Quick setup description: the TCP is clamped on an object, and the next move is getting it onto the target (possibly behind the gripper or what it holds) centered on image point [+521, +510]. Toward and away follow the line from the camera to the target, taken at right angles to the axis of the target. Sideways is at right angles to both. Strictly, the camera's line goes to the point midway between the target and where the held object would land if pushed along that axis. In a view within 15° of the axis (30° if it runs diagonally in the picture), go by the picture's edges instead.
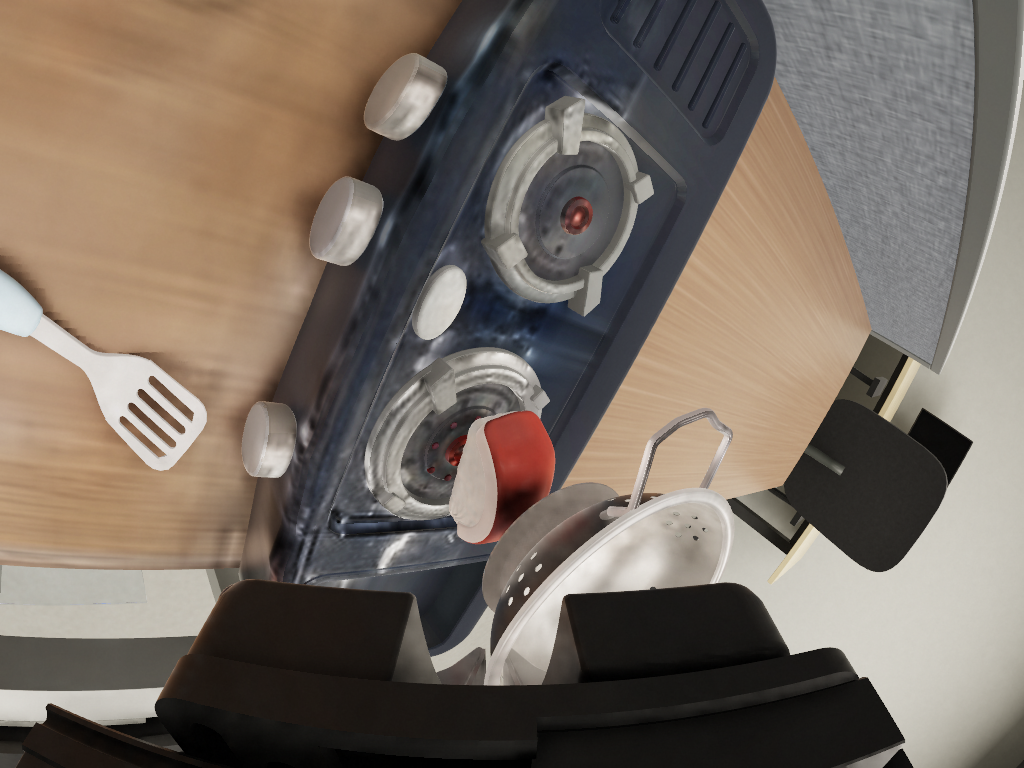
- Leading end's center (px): (557,554)
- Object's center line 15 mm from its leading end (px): (582,580)
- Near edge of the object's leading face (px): (518,514)
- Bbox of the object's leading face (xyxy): [480, 481, 622, 617]
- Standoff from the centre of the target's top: 21 mm
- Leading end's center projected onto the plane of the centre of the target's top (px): (521,517)
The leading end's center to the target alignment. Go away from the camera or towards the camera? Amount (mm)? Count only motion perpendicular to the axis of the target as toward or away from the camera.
4 mm towards
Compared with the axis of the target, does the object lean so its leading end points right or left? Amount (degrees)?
0°
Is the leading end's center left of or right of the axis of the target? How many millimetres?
2 mm left
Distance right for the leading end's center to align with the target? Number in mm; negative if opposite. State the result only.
2
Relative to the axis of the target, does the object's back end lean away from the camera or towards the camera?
Towards
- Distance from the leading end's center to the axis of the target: 4 mm
